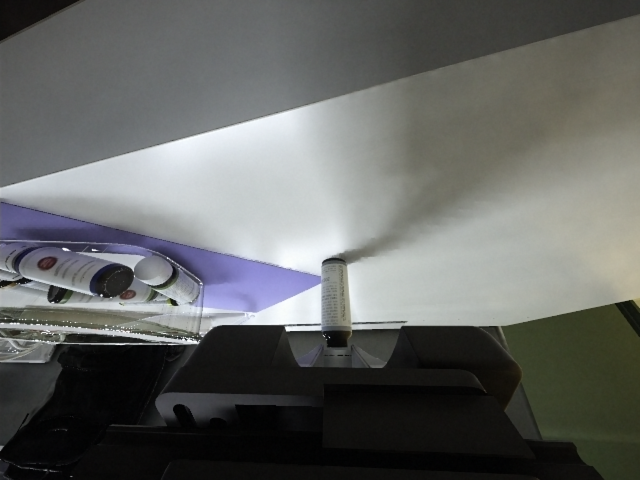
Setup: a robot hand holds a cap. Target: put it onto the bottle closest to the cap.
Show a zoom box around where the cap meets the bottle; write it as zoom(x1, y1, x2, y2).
zoom(290, 300, 390, 400)
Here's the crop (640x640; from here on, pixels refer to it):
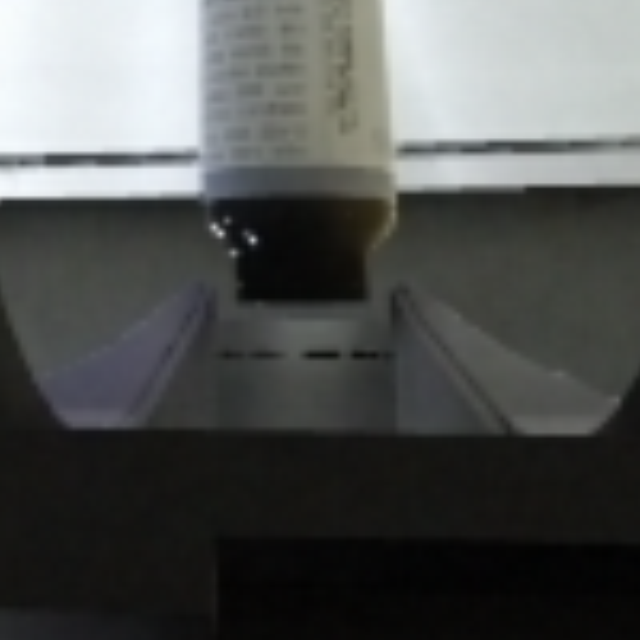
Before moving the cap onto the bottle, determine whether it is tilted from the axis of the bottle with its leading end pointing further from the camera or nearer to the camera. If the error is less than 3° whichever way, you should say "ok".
ok
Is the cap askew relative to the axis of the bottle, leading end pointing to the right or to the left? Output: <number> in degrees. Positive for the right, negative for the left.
1
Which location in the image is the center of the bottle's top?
(302, 303)
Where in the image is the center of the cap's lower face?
(303, 321)
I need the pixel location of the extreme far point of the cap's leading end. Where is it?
(303, 323)
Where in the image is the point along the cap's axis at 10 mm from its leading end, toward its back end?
(305, 423)
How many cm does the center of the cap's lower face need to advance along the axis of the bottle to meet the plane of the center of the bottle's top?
0.19 cm
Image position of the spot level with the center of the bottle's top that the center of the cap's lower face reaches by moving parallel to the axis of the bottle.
(302, 303)
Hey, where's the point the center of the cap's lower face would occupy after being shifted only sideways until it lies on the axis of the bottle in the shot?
(303, 321)
